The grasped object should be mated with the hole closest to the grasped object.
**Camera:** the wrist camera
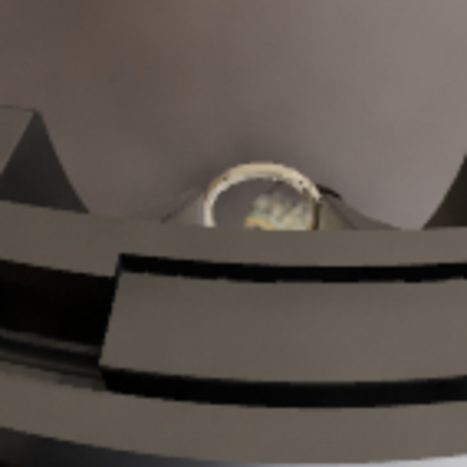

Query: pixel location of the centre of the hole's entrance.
x=299, y=231

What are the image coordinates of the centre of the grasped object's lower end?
x=262, y=210

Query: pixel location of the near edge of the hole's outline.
x=296, y=180

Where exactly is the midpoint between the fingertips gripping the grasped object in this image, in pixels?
x=259, y=205

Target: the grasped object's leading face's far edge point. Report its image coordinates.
x=266, y=253

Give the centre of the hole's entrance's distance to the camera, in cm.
18.9 cm

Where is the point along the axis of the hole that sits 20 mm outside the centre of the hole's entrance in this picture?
x=302, y=259

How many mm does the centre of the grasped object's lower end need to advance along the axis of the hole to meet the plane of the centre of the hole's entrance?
Unclear from this far: roughly 4 to 24 mm. A closer look would help.

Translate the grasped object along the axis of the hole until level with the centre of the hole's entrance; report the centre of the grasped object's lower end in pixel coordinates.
x=262, y=191

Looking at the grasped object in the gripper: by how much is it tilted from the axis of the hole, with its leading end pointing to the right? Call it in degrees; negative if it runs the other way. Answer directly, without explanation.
3

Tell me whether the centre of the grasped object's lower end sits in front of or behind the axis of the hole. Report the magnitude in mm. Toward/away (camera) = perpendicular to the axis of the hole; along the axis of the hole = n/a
In front, 12.8 mm

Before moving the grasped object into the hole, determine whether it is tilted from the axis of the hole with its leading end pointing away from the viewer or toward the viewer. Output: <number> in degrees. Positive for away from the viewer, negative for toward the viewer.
-19

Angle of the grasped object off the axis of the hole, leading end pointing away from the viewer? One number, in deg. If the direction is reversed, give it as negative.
-19
